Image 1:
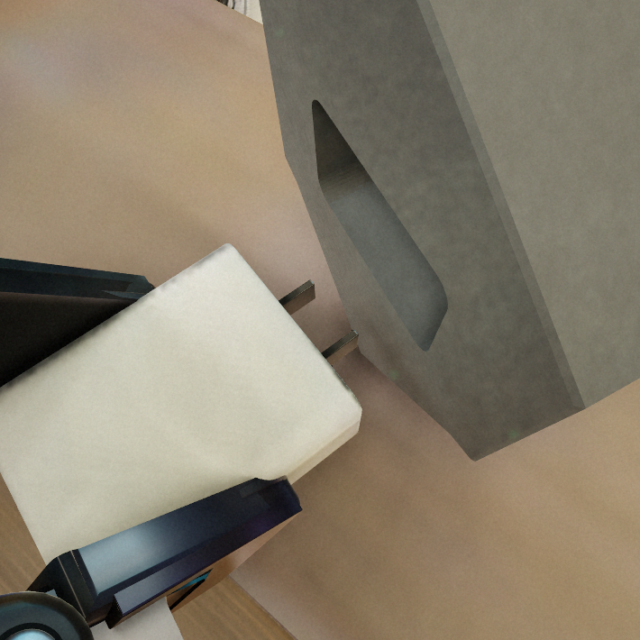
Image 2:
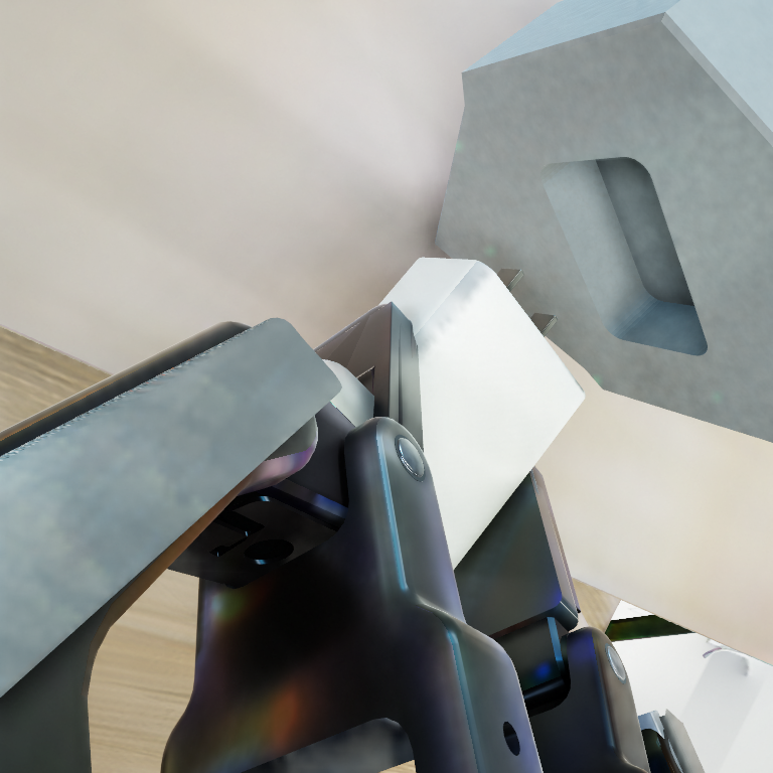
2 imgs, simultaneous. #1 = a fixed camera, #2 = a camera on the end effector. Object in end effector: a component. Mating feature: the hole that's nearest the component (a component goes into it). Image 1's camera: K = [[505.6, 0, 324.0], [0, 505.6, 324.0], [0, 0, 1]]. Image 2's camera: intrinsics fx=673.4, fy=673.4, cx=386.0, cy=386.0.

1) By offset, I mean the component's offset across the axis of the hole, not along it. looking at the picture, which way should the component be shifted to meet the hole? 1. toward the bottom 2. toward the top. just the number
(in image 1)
2

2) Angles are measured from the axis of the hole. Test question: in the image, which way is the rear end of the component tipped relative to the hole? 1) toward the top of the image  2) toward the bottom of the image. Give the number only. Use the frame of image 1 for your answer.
2

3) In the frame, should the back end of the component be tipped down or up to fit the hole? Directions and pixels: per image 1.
up

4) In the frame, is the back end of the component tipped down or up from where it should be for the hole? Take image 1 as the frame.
down

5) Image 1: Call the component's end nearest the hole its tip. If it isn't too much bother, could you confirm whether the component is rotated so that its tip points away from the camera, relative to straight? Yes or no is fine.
Yes

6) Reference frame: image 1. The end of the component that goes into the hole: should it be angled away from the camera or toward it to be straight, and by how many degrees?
Toward the camera, 6°

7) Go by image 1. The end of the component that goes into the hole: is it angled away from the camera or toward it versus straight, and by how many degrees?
Away from the camera, 6°

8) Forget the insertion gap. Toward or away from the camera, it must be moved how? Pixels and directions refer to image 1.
Toward the camera

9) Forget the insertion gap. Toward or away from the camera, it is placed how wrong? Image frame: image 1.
Too far away from the camera
